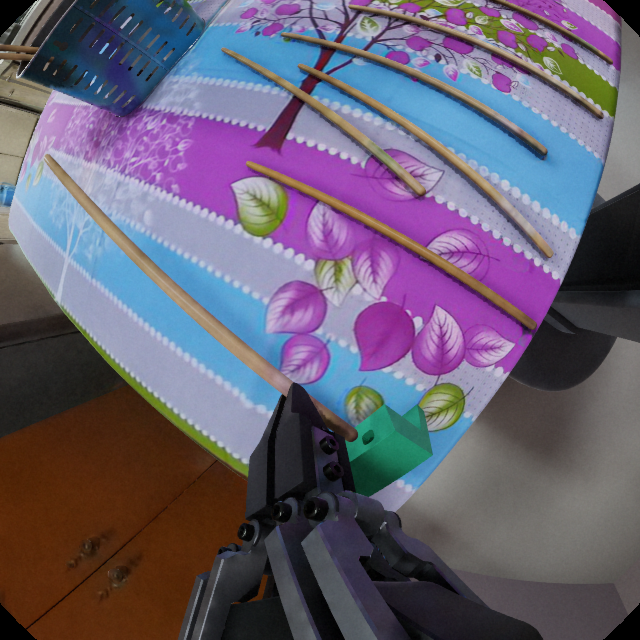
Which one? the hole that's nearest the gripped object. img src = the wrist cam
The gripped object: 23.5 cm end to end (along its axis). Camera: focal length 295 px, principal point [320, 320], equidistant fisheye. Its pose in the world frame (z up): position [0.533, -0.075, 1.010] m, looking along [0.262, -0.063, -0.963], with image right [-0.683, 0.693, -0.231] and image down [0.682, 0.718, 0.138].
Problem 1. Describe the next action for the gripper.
Tilt the gripped object's back end 4° down in the image and 11° towards the camera, pivoting on its leading end. Shift the gripped object 3.4 mm up in the image and 2.2 mm away from the camera. Then push it straight in.
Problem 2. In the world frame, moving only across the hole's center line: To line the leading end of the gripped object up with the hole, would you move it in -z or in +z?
-z
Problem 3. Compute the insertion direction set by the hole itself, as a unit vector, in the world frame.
[0.00, 0.91, -0.41]
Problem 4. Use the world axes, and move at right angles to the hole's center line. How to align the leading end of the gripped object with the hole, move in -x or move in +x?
-x
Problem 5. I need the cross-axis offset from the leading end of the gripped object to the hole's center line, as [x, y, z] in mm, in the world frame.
[-1.8, -1.5, -3.4]
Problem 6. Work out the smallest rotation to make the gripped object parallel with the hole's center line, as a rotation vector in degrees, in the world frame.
[-12, -1, -2]
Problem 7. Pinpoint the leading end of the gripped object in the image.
[355, 438]
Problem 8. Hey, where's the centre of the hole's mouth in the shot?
[368, 437]
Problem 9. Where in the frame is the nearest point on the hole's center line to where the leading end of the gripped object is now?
[357, 430]
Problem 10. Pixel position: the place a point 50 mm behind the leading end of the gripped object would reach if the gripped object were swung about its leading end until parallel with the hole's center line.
[270, 384]
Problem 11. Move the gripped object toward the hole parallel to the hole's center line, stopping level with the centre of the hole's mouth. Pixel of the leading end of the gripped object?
[366, 444]
